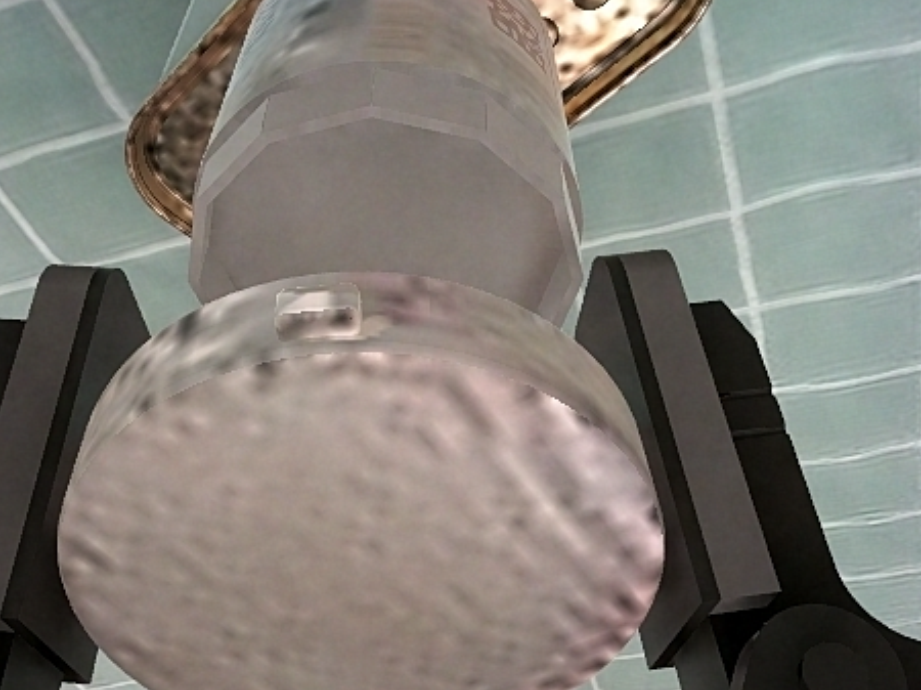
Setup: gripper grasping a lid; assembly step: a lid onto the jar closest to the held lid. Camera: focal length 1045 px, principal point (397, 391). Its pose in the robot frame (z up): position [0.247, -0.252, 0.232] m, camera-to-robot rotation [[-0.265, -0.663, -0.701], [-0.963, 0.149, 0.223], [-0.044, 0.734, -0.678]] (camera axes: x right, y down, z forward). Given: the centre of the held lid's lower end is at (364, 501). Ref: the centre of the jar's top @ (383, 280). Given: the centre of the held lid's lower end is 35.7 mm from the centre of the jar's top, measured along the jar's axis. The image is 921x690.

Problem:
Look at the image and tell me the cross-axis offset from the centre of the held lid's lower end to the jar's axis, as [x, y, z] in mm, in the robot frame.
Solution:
[-2.4, 0.7, 0.0]
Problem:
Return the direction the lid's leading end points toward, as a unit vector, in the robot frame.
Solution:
[-0.10, 0.09, -0.99]
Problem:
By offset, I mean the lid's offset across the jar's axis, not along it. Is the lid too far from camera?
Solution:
No
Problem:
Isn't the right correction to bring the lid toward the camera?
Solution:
No
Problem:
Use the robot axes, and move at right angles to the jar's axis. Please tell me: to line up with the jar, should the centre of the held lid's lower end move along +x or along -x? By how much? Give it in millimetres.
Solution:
-x, 2.4 mm
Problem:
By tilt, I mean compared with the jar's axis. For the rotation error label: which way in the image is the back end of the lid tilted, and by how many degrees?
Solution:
Right, 3°
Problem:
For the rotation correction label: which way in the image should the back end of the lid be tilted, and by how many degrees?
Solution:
Left, 3°
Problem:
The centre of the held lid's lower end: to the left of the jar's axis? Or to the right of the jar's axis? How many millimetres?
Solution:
Left, 0.2 mm
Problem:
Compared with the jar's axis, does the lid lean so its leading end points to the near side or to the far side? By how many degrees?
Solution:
Far side, 7°
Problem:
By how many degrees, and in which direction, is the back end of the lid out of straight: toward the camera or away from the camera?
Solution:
7°, toward the camera
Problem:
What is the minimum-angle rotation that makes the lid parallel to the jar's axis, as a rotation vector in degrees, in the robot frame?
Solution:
[-5, -6, 0]
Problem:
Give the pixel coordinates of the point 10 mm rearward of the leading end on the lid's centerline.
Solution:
(363, 581)
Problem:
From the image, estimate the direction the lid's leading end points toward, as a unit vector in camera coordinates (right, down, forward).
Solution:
[-0.02, -0.64, 0.76]
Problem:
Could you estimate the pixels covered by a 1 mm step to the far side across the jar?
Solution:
6.1
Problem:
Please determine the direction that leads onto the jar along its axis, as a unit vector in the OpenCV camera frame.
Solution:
[0.04, -0.73, 0.68]
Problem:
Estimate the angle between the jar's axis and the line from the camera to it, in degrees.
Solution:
41°
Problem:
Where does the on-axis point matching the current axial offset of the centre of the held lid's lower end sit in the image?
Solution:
(364, 516)
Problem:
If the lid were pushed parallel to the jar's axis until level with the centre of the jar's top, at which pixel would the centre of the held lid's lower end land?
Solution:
(383, 265)
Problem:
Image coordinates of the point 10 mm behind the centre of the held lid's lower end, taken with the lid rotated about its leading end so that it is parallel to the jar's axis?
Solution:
(357, 589)
